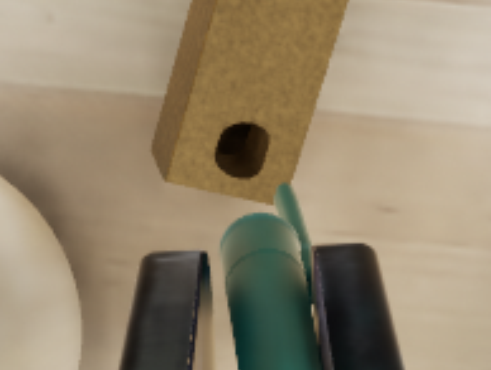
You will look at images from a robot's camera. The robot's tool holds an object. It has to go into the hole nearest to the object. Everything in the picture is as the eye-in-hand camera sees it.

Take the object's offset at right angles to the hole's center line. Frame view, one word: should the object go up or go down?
down
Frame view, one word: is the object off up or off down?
up
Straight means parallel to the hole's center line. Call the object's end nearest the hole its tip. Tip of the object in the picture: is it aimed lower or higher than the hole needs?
higher
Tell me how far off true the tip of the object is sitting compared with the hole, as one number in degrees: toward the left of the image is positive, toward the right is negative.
-9°
